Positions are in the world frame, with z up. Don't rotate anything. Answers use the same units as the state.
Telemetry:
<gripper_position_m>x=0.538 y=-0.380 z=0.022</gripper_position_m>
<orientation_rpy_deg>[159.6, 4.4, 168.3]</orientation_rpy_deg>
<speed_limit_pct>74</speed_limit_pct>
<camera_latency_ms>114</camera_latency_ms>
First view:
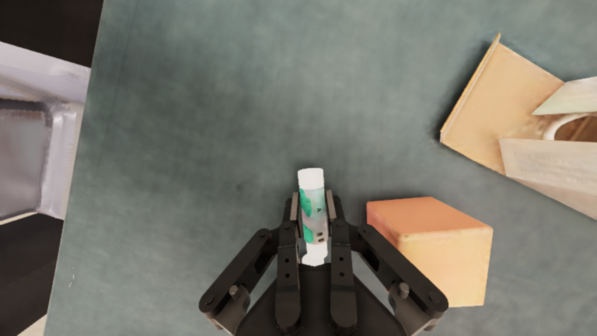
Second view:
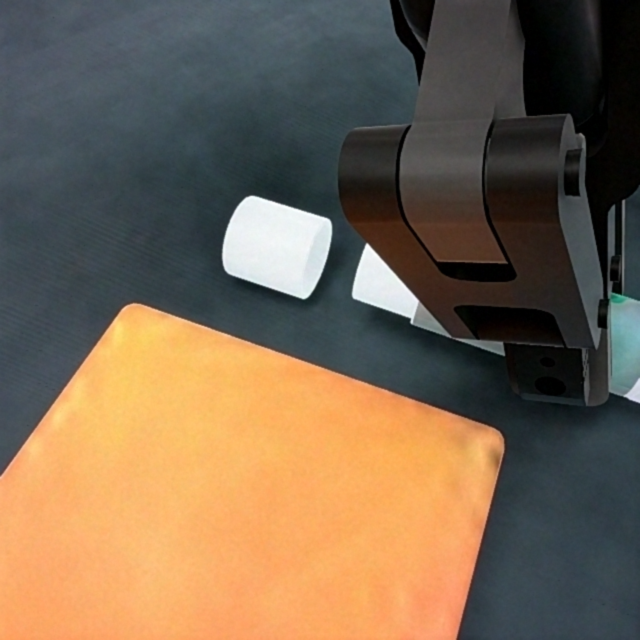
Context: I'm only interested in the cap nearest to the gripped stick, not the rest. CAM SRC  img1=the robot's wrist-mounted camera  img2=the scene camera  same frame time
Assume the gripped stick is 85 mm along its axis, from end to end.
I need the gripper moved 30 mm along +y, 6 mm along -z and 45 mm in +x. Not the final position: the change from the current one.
x=0.045 y=0.030 z=-0.006
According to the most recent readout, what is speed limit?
74%
